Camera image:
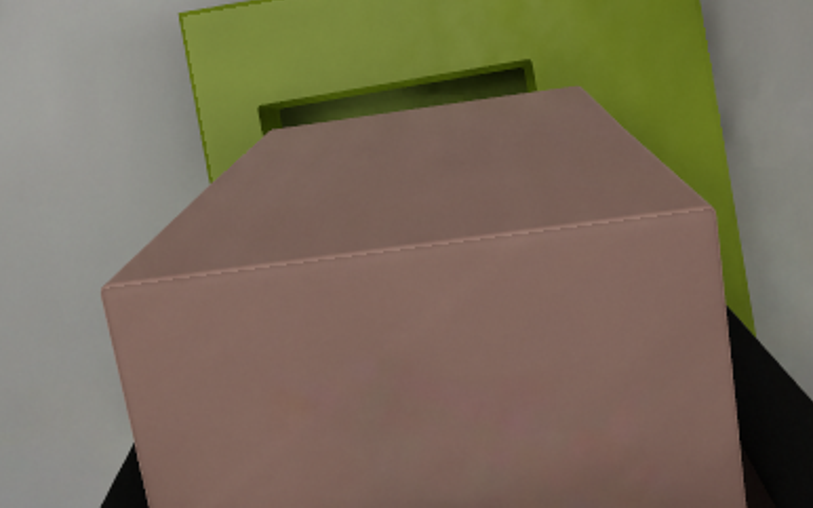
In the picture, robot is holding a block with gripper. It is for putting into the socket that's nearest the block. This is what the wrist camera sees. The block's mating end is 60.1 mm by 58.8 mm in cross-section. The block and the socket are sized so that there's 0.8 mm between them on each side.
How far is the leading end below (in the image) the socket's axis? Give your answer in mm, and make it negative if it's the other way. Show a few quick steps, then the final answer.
Leading end at (448, 255), socket at (419, 216)
Gap along the axis ≈ 30.8 mm
Pushed straight in, it lands at (449, 239)
Its miss has a component of 23.9 px toward the bottom of the picture
Scale that way ≈ 4.5 px/mm
Offset = 23.9 / 4.5 = 5.3 mm
=> 5.3
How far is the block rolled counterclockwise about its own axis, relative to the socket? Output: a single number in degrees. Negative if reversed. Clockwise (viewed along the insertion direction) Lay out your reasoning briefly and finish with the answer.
Across its leading end, its midline runs from (294, 277) to (601, 232)
Matched to the socket, that would run from (295, 282) to (600, 228)
So it's rolled about 2° clockwise
=> -2
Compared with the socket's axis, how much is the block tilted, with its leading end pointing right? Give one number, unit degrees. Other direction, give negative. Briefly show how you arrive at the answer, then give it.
Leading end at (448, 255)
50 mm back along its center line: (450, 342)
If it were straight, that would be at (445, 292)
The difference has a component of 5.0 px right
At about 6.75 px/mm, that's 5.0 / 6.75 = 0.7 mm
Its tail end leans asin(0.7 / 50) = 1° that way, so its leading end points left
=> -1
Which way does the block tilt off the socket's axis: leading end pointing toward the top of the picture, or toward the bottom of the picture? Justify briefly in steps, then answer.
Leading end at (448, 255)
50 mm back along its center line: (450, 342)
If it were straight, that would be at (445, 292)
The difference has a component of 51.2 px toward the bottom of the picture
At about 6.72 px/mm, that's 51.2 / 6.72 = 7.6 mm
Its tail end leans asin(7.6 / 50) = 9° that way, so its leading end points toward the top of the picture
=> Up
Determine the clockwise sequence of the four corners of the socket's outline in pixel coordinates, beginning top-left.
(257, 105), (532, 57), (579, 324), (306, 373)
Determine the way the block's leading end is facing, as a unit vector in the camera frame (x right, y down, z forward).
[-0.04, -0.18, 0.98]
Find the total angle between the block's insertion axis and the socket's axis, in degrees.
9°
